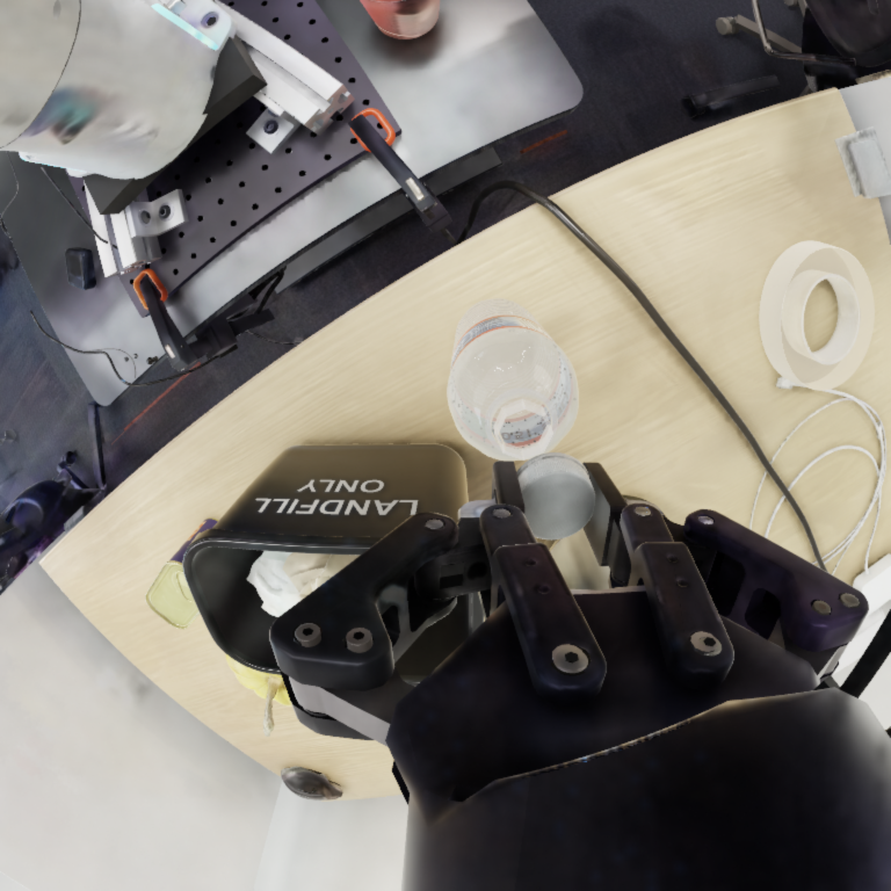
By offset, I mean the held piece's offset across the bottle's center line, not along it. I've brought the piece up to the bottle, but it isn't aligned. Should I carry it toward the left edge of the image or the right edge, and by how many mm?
The left edge, 3.6 mm
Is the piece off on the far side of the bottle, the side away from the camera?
Yes
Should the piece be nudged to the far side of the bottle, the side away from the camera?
No
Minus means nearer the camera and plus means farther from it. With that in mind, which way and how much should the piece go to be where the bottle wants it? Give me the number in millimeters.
-10.4 mm
